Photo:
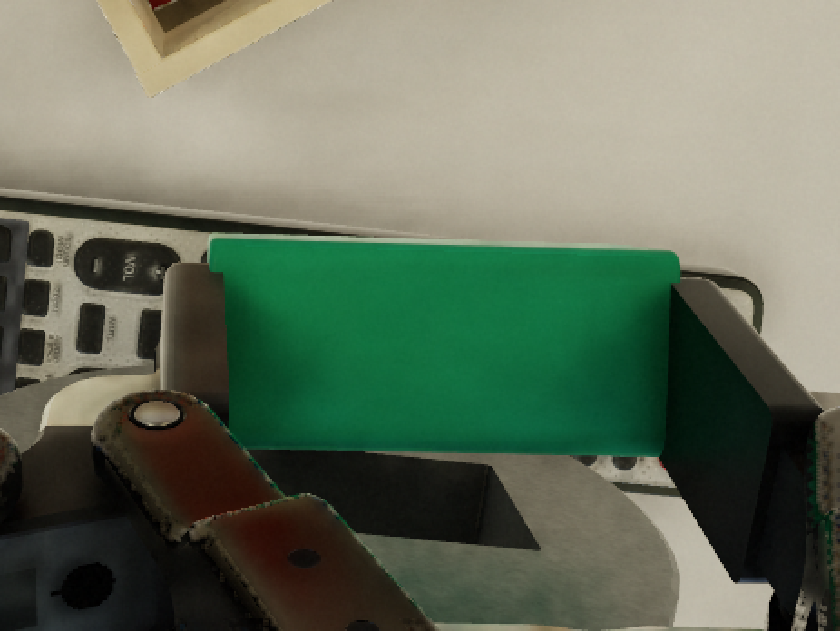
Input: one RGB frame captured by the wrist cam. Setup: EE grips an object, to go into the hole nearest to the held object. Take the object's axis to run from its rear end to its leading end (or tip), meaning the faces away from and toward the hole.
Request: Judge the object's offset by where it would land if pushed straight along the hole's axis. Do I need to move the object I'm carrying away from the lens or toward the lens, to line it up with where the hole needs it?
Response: I need to move it away from the lens.

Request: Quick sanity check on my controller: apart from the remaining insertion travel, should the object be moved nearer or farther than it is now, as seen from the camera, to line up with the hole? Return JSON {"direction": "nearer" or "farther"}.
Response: {"direction": "farther"}

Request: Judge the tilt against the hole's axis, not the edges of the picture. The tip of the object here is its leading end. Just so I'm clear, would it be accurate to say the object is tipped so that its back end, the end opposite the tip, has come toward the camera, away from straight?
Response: No

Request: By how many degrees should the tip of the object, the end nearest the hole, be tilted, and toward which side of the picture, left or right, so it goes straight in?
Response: 7° to the left

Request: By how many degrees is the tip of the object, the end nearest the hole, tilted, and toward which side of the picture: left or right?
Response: 7° to the right

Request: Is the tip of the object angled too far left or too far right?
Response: Too far right

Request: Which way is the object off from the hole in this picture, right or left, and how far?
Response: Right, 16.0 mm
